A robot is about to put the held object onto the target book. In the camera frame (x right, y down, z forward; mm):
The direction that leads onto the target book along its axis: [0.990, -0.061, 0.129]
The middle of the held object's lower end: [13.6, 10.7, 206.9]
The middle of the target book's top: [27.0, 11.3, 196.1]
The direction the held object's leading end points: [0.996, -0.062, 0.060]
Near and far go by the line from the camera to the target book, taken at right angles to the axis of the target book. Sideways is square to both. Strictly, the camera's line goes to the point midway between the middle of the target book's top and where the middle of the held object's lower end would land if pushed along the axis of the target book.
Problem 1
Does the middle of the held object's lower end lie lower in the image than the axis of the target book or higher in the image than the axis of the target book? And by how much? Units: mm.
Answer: higher, 2 mm
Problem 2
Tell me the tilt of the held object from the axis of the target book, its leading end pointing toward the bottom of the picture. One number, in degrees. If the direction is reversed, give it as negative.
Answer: 0.3
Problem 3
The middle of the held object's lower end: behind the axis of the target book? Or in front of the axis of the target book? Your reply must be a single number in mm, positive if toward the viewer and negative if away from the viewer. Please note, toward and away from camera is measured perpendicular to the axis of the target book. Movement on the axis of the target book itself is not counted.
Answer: -12
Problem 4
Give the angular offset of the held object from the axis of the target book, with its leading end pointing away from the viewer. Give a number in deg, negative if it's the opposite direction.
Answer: -4.0
